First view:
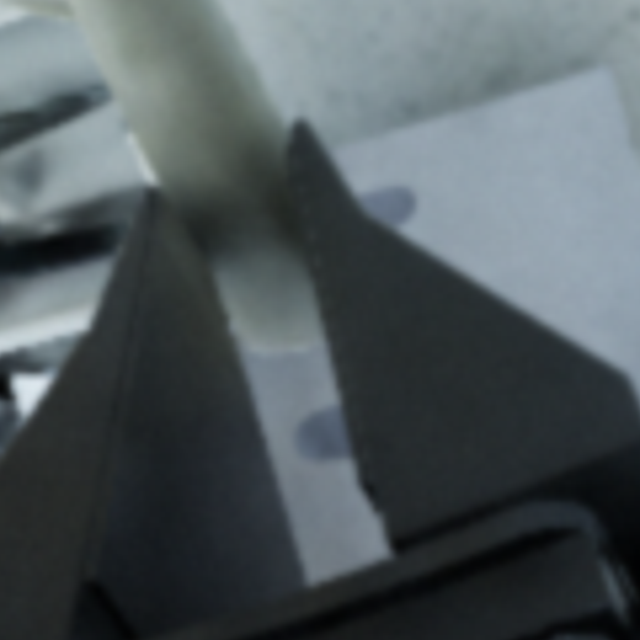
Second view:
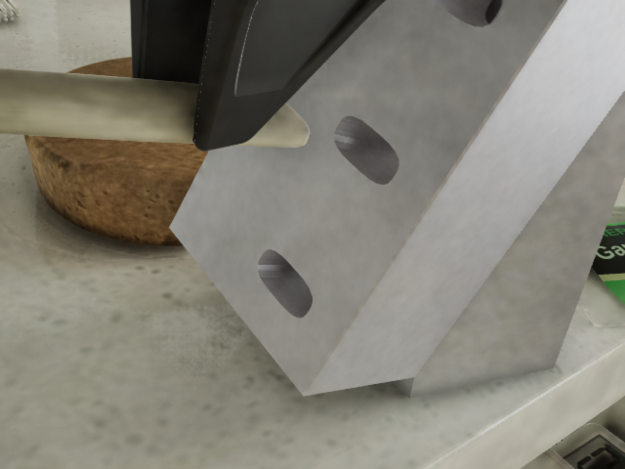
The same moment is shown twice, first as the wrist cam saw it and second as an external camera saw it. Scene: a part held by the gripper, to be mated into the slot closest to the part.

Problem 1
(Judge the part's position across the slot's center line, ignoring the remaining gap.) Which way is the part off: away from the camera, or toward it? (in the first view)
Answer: toward

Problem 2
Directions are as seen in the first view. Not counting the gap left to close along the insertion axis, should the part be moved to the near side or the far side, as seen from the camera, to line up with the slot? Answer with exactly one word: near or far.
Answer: far

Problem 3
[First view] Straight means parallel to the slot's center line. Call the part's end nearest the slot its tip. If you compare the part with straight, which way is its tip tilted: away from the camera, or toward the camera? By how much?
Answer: Toward the camera, 6 degrees
